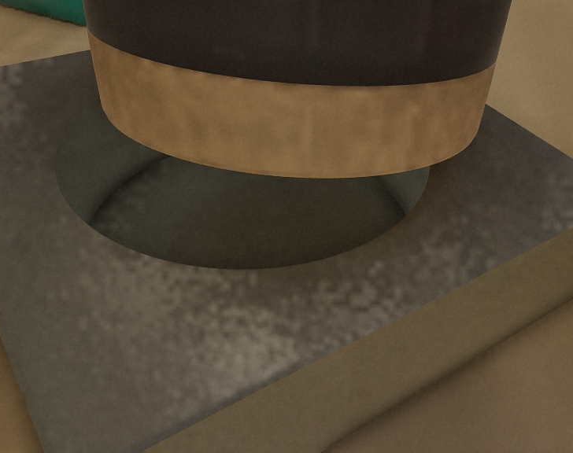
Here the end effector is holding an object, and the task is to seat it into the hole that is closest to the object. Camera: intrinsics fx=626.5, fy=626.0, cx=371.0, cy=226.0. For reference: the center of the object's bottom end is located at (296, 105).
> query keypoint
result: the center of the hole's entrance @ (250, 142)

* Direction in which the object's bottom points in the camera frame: [-0.09, 0.88, 0.47]
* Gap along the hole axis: 11.6 mm
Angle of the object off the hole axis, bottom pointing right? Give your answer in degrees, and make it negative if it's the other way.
-2
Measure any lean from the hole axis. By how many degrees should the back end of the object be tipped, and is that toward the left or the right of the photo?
2°, toward the left.
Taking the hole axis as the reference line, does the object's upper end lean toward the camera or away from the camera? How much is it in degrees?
12° away
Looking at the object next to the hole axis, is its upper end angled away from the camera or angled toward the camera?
Away
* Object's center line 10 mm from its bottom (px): (298, 55)
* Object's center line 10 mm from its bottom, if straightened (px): (297, 59)
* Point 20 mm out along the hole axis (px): (246, 57)
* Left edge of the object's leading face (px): (102, 95)
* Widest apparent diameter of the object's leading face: 376 px
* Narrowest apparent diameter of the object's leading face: 121 px
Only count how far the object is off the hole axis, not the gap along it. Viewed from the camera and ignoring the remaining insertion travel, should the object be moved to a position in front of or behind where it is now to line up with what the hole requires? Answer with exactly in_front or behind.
behind
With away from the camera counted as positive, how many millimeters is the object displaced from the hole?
-3.9 mm
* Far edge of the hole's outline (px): (253, 60)
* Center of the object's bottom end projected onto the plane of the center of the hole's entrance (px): (296, 152)
